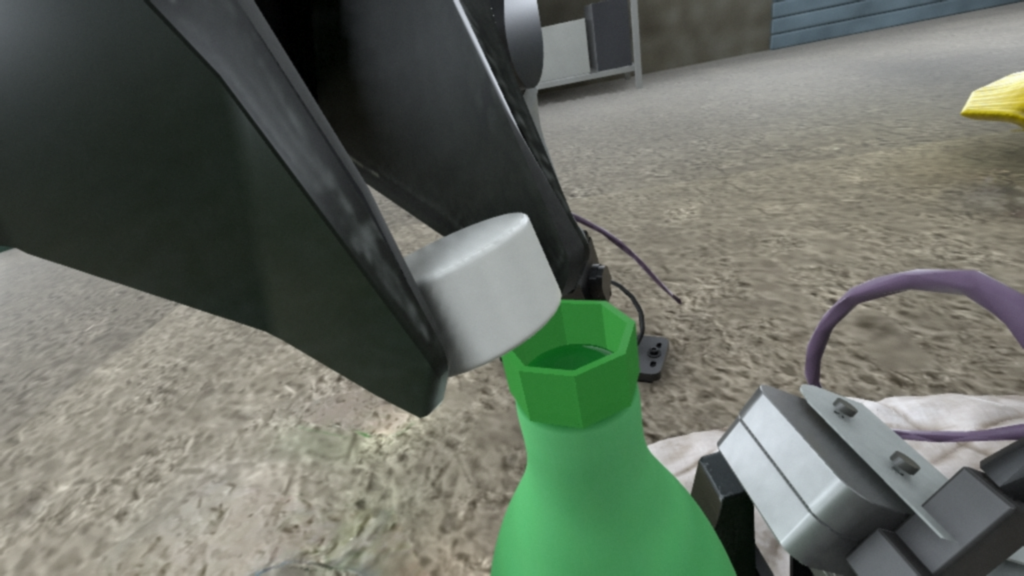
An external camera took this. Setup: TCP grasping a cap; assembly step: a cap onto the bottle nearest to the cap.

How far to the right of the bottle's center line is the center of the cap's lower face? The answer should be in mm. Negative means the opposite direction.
-14.4
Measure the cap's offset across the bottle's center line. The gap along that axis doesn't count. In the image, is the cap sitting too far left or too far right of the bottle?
Left
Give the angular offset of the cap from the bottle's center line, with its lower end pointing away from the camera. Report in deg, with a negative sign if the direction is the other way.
-10.3
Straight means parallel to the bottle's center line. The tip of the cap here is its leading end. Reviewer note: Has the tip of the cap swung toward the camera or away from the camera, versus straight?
The tip has swung 10.3° toward the camera.
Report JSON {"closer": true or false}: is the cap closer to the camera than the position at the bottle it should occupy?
{"closer": true}
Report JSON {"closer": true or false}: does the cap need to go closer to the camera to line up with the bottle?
{"closer": false}
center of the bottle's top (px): (566, 332)
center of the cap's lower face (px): (480, 329)
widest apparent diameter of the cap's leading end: 179 px
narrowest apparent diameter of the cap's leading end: 60 px
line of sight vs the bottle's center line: 56.4 degrees
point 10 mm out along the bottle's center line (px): (558, 284)
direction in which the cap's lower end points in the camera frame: [0.40, 0.87, 0.28]
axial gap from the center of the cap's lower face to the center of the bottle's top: 5.9 mm
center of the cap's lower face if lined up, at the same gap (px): (561, 305)
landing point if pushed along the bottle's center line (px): (488, 357)
